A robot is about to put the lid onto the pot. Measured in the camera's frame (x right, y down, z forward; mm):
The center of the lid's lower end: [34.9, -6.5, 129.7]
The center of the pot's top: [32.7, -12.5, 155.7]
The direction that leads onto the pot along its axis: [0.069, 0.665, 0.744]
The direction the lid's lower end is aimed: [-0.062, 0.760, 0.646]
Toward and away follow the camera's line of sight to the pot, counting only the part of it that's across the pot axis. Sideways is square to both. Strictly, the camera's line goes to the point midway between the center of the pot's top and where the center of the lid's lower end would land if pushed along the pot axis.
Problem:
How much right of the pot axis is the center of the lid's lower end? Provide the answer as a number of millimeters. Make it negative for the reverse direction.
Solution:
9
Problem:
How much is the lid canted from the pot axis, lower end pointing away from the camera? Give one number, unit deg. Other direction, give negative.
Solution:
-10
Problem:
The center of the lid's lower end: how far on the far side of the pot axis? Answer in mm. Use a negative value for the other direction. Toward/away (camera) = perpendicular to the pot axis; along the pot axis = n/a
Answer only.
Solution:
-20
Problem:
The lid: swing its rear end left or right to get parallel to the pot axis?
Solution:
Left
